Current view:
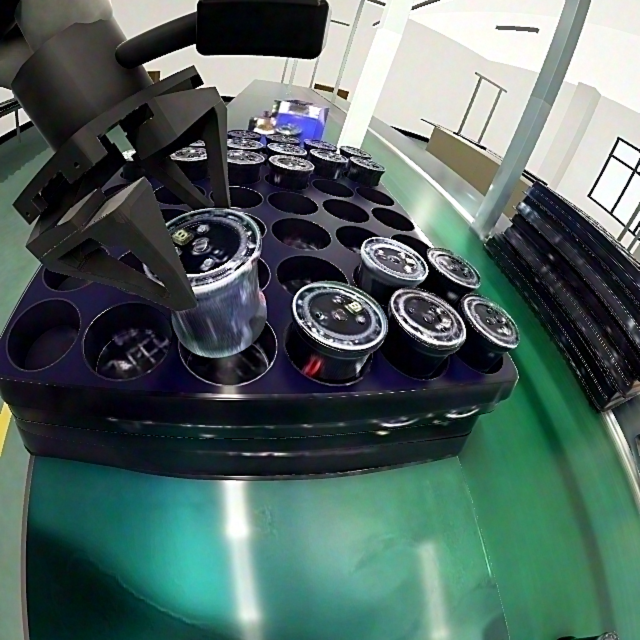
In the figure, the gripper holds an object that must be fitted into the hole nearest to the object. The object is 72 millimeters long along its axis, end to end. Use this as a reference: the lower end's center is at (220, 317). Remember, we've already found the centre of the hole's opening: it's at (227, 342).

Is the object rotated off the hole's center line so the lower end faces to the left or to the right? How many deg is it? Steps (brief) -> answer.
Lower end at (220, 317)
50 mm back along its center line: (207, 269)
If it were straight, that would be at (221, 263)
The difference has a component of 14.2 px to the left
At about 1.55 px/mm, that's 14.2 / 1.55 = 9.2 mm
Its top leans asin(9.2 / 50) = 11° that way, so its lower end points to the right
So: 11 deg right

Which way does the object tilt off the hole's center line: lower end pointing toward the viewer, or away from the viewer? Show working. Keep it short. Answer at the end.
If it were straight, the object would be seen about 44° from end-on
It's seen about 38° from end-on
Its top leans 44 - 38 = 6° toward the viewer, so its lower end points away from the viewer
So: away

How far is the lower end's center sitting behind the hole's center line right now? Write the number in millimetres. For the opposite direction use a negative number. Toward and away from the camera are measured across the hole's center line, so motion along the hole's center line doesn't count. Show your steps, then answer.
Lower end at (220, 317), hole at (227, 342)
Gap along the axis ≈ 10.2 mm
Pushed straight in, it lands at (220, 326)
Its miss has a component of 15.8 px away from the viewer
Scale that way ≈ 1.01 px/mm
Offset = 15.8 / 1.01 = 15.6 mm
So: +15.6
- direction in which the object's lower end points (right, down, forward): [-0.08, 0.59, 0.81]
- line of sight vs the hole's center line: 39 deg
